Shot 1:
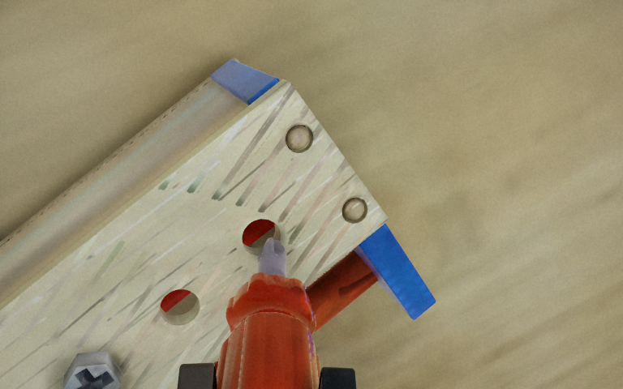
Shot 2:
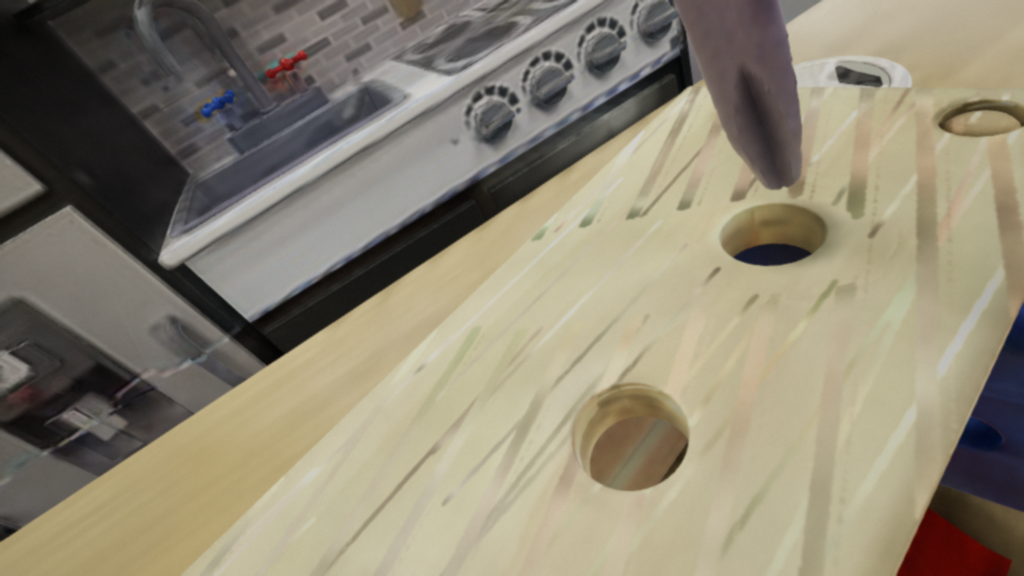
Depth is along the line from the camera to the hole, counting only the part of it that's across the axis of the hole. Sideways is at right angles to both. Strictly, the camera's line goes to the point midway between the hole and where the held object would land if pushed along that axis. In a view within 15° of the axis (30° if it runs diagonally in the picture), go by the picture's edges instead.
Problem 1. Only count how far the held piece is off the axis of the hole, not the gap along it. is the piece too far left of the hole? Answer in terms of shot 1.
no

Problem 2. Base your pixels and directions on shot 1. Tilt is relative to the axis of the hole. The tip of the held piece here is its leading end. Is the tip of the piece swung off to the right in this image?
Yes.

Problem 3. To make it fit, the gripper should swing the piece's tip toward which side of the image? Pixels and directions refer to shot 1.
Left
